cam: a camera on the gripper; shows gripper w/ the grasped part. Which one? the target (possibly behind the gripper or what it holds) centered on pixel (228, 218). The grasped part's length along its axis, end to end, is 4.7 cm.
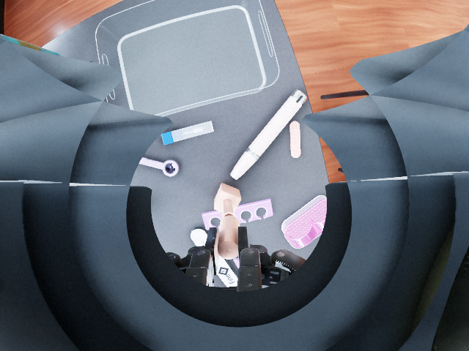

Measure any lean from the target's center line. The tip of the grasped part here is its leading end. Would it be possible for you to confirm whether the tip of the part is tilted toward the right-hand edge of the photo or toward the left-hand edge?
It is tilted toward the right-hand edge.
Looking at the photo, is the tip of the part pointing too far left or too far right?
It's pointing too far right.
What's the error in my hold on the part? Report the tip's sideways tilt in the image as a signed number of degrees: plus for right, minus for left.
4°
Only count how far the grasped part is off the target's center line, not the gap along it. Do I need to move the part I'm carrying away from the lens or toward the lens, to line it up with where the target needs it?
I need to move it away from the lens.
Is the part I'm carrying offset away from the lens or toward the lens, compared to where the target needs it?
It's offset toward the lens.
